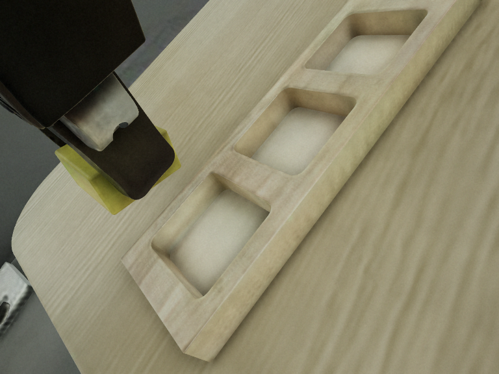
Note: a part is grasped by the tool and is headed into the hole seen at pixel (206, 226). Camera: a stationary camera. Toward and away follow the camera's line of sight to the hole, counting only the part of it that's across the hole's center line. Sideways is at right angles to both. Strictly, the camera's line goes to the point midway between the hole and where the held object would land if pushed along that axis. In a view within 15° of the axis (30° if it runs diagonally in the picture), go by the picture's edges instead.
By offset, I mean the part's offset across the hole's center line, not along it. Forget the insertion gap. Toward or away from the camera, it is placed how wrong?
Too far away from the camera

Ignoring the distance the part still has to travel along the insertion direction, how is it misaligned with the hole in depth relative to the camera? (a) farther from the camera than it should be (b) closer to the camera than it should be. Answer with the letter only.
a

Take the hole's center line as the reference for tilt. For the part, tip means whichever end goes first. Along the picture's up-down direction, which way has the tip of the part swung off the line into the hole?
Downward

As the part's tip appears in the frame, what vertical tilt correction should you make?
Tip tilted up

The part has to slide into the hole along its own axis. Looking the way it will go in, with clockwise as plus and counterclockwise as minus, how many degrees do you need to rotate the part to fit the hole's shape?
+6°

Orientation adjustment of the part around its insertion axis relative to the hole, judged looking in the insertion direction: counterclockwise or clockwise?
clockwise

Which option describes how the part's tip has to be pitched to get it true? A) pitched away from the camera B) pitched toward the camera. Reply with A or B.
B

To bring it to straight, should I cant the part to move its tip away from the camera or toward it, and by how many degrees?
Tip toward the camera, 6°

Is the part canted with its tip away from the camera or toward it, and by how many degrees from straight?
Tip away from the camera, 6°
